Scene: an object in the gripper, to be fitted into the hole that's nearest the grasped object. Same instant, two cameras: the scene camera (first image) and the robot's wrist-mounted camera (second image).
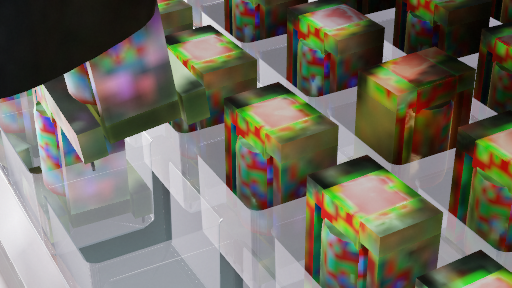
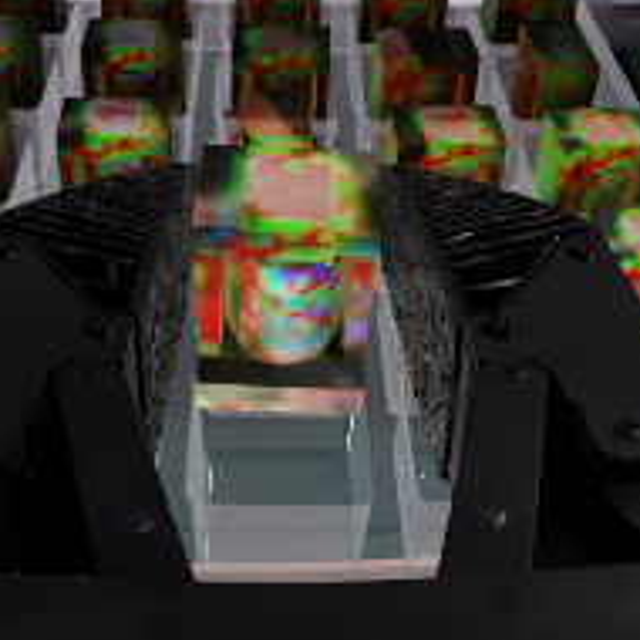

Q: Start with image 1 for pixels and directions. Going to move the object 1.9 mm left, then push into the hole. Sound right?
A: Not yet. Tilt the object's tail end 8° right and 3° away from the camera, pivoting on its lower end. Twist it 2° counterclockwise, as seen from its tail end. Then make that move, and slide it straight in.
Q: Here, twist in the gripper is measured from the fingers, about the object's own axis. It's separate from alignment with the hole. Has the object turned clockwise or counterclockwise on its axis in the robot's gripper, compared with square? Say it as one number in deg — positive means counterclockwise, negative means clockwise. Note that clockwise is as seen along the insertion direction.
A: -2
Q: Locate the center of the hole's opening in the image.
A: [131, 205]
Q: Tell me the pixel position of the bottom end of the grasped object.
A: [131, 127]
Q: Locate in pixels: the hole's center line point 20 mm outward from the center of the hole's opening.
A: [125, 145]
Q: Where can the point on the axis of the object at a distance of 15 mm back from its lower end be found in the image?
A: [119, 80]
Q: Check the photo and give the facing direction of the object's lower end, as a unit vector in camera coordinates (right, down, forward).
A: [0.13, 0.81, 0.57]
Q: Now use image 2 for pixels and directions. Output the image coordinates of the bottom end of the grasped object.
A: [281, 353]
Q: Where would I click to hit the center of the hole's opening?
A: [280, 432]
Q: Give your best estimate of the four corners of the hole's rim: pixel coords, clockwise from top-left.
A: [194, 365], [364, 367], [377, 503], [185, 502]
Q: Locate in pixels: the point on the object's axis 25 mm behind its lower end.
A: [284, 282]
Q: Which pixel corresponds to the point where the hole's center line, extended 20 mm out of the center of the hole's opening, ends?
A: [282, 375]
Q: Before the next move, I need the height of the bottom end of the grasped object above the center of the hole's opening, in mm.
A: 24.8
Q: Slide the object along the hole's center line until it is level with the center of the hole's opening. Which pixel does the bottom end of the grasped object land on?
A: [278, 425]
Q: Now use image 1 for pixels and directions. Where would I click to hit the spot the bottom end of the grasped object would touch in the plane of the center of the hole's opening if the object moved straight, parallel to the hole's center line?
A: [137, 202]
